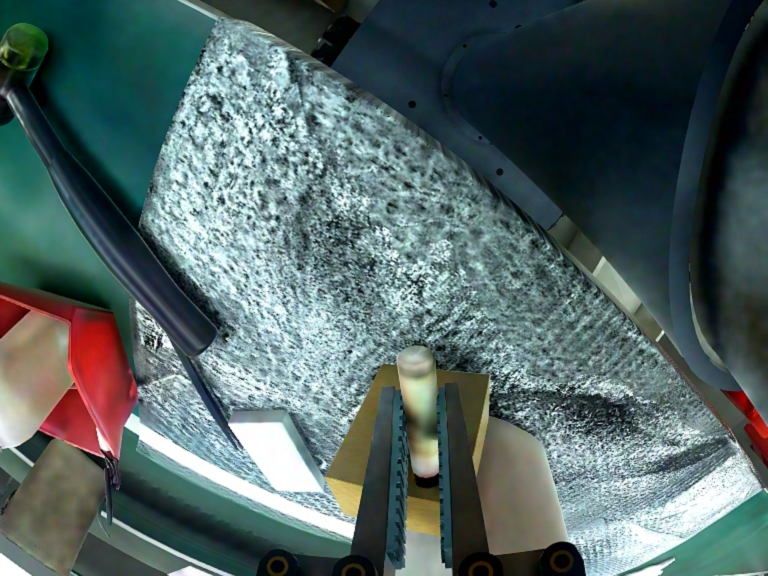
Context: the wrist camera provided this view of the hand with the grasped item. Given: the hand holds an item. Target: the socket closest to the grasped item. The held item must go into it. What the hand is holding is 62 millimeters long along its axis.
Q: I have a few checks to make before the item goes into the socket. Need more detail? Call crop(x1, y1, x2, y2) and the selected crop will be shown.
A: crop(340, 380, 490, 530)
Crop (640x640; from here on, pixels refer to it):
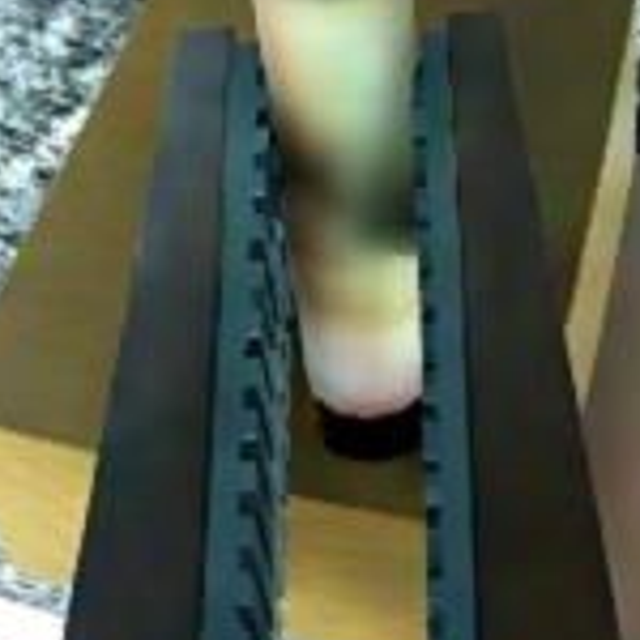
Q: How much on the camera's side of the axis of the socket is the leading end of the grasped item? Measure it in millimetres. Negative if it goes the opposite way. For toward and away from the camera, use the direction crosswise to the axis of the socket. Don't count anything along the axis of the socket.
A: -2.9
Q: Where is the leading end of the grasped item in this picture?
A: [370, 373]
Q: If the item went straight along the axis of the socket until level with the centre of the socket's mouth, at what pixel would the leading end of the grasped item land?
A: [371, 376]
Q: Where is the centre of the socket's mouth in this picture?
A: [375, 399]
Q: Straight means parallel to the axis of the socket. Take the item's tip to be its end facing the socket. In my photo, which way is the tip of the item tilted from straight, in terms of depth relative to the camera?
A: Toward the camera
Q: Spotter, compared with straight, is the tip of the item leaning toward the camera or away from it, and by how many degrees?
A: Toward the camera, 4°
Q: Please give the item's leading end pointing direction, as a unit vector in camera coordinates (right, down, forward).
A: [0.13, 0.89, 0.44]
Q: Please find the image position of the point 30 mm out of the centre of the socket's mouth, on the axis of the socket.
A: [350, 221]
